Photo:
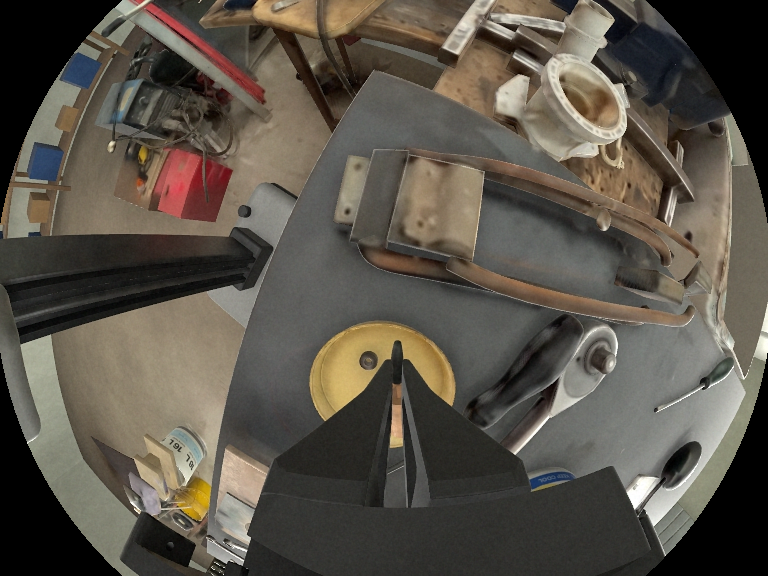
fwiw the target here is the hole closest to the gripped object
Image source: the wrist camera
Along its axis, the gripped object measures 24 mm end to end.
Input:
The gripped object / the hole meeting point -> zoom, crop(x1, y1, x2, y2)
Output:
crop(340, 300, 480, 440)
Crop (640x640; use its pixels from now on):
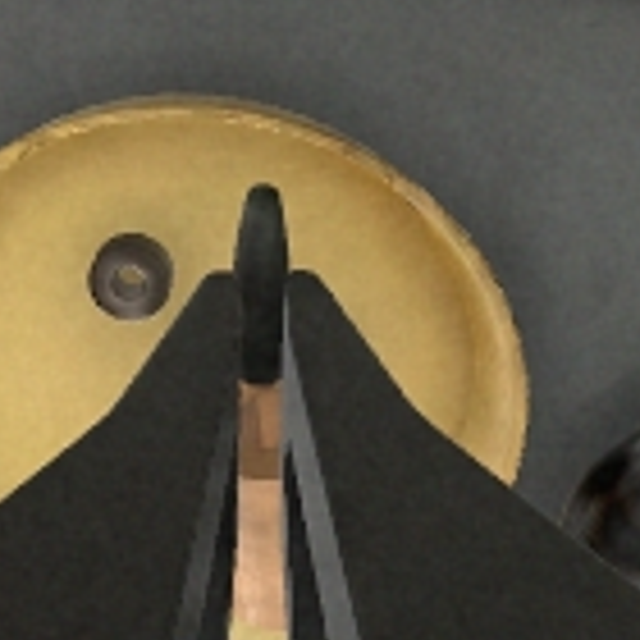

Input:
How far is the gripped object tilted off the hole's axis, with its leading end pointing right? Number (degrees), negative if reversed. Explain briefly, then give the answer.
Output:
Leading end at (260, 371)
20 mm back along its center line: (261, 224)
If it were straight, that would be at (239, 205)
The difference has a component of 19.1 px right
At about 11.31 px/mm, that's 19.1 / 11.31 = 1.7 mm
Its rear end leans asin(1.7 / 20) = 5° that way, so its leading end points left
Answer: -5

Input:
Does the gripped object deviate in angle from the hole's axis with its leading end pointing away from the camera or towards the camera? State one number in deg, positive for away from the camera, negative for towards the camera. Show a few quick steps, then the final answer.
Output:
If it were straight, the gripped object would be seen about 49° from end-on
It's seen about 40° from end-on
Its rear end leans 49 - 40 = 9° towards the camera, so its leading end points away from the camera
Answer: 9

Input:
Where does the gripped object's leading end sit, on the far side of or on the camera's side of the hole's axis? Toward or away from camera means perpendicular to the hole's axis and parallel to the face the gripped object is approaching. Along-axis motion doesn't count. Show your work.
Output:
Leading end at (260, 371), hole at (273, 419)
Gap along the axis ≈ 9.9 mm
Pushed straight in, it lands at (269, 440)
Its miss has a component of 20.6 px towards the camera
Scale that way ≈ 6.55 px/mm
Offset = 20.6 / 6.55 = 3.1 mm
Answer: Camera's side

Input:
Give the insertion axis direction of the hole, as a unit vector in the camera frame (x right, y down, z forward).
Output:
[0.12, 0.92, 0.36]

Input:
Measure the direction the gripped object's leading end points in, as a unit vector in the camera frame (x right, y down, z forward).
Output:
[0.03, 0.87, 0.50]

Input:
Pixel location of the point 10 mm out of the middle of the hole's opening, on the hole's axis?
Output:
(264, 349)

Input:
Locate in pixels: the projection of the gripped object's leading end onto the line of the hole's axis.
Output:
(264, 349)

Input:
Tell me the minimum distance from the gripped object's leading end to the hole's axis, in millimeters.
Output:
3.2 mm
